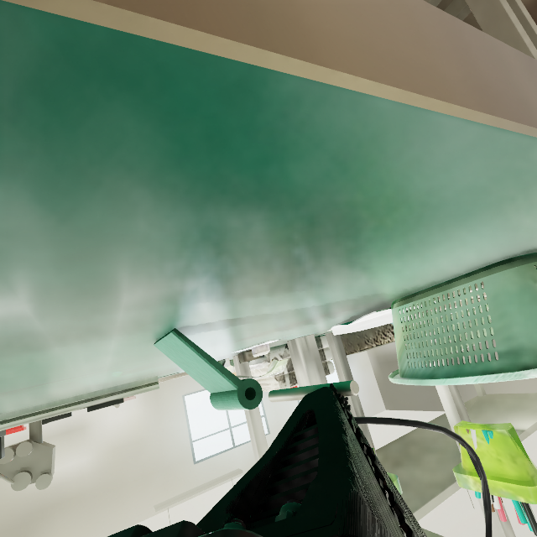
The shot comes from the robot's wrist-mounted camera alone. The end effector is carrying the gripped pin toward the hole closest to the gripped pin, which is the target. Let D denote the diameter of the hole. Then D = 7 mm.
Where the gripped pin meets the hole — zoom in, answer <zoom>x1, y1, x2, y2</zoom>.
<zoom>220, 340, 320, 440</zoom>
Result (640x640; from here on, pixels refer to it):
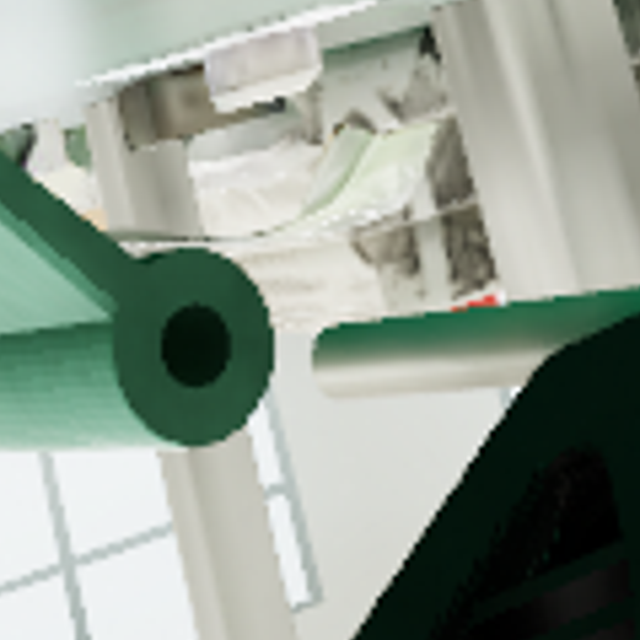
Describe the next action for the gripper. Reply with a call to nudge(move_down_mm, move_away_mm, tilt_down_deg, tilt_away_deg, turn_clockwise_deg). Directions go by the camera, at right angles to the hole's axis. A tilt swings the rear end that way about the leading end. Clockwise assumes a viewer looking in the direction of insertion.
nudge(-2.4, -8.0, 1, -9, 0)
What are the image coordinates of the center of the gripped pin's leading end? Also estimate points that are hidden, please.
(333, 363)
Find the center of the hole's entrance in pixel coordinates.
(196, 345)
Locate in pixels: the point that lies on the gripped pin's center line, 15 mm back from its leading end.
(455, 350)
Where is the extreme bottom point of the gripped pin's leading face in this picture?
(337, 402)
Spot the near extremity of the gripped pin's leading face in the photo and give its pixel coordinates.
(305, 365)
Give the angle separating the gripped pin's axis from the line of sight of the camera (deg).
41.0
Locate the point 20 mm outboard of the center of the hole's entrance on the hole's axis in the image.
(316, 332)
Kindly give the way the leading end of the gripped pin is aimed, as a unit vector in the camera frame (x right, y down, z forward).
[-0.65, 0.34, 0.68]
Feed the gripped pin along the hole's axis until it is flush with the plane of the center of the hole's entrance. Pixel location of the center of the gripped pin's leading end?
(277, 367)
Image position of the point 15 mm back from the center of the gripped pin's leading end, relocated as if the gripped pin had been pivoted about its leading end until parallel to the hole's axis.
(433, 354)
